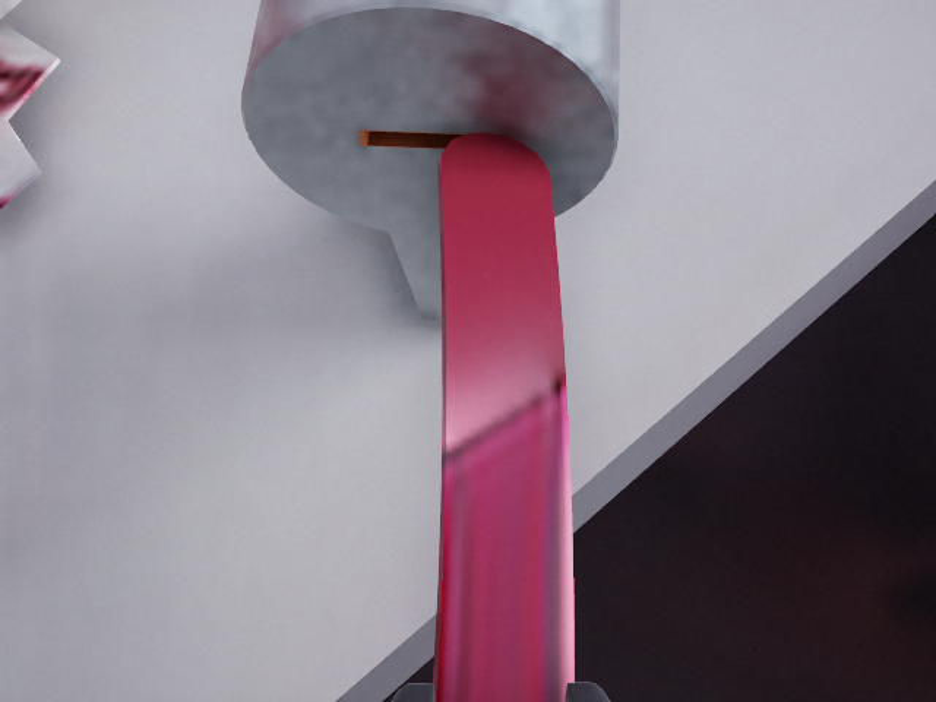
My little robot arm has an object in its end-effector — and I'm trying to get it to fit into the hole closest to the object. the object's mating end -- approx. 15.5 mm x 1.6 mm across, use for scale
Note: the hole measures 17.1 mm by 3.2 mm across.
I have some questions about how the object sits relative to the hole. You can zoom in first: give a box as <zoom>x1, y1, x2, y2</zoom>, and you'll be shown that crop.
<zoom>320, 60, 780, 520</zoom>
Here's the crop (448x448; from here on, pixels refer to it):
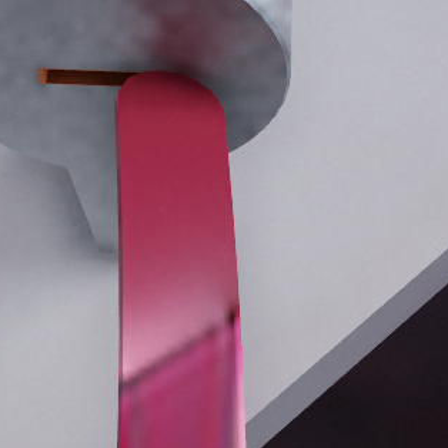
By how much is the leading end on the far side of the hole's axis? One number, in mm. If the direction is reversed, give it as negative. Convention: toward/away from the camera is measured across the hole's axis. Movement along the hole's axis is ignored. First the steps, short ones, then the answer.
Leading end at (171, 75), hole at (106, 78)
Gap along the axis ≈ 0.3 mm
Pushed straight in, it lands at (172, 74)
Its miss has a component of 10.6 px to the near side
Scale that way ≈ 4.48 px/mm
Offset = 10.6 / 4.48 = 2.4 mm
Answer: -2.4
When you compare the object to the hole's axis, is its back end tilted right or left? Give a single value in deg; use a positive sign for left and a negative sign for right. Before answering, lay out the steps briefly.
Leading end at (171, 75)
50 mm back along its center line: (171, 428)
If it were straight, that would be at (145, 428)
The difference has a component of 26.1 px right
At about 8.73 px/mm, that's 26.1 / 8.73 = 3.0 mm
Its back end leans asin(3.0 / 50) = 3° that way, so its leading end points left
Answer: -3
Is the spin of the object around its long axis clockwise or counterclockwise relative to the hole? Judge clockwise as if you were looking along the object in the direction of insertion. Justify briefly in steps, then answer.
Across its leading end, its midline runs from (136, 68) to (206, 83)
Matched to the hole, that would run from (135, 76) to (208, 75)
So it's rolled about 21° clockwise
Answer: Clockwise
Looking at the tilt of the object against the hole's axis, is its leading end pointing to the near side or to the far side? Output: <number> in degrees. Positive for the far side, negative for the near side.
1
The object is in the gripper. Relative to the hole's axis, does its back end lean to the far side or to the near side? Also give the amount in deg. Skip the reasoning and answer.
Near side, 1°
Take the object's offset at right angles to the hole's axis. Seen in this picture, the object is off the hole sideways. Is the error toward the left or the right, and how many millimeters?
Toward the right, 8.9 mm
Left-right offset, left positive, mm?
-8.9 mm
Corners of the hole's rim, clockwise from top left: (43, 69), (168, 73), (168, 87), (46, 83)
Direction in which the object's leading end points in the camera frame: [0.01, -0.90, 0.44]
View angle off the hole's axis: 53°
